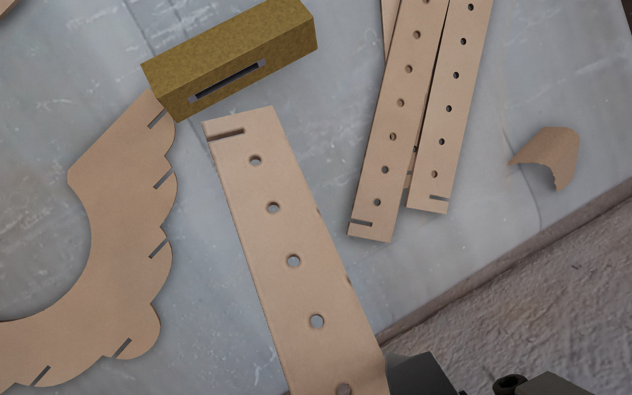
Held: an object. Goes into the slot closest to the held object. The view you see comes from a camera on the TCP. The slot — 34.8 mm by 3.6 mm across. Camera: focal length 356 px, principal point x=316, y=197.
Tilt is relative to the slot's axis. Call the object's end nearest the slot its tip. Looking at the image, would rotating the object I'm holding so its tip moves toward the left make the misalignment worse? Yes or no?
No

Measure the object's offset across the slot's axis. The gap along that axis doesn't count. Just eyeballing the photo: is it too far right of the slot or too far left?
It's too far left.

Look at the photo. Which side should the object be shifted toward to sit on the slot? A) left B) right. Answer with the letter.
B

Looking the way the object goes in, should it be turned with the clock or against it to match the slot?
Against it

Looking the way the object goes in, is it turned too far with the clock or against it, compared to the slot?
With it

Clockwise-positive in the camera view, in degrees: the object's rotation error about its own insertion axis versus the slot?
14°
